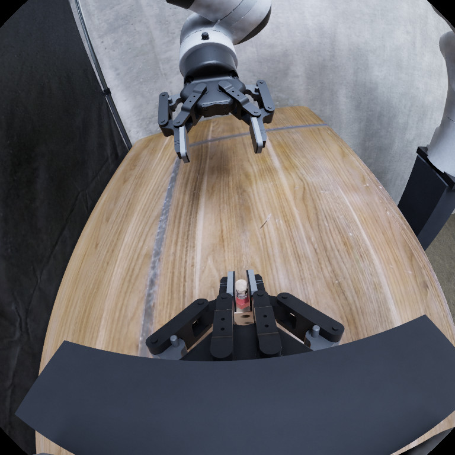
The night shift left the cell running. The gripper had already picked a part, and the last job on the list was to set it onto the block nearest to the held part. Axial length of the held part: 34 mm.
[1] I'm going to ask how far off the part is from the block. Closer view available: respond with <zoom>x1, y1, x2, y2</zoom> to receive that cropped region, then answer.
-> <zoom>200, 260, 300, 360</zoom>
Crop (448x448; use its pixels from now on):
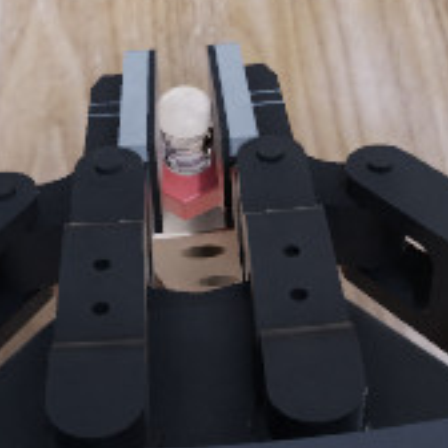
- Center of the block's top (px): (189, 176)
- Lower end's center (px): (188, 171)
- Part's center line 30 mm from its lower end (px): (185, 117)
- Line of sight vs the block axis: 22 degrees
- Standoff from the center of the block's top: 4 mm
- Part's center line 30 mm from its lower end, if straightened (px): (168, 121)
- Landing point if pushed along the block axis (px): (190, 177)
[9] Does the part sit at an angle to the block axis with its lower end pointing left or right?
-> Left
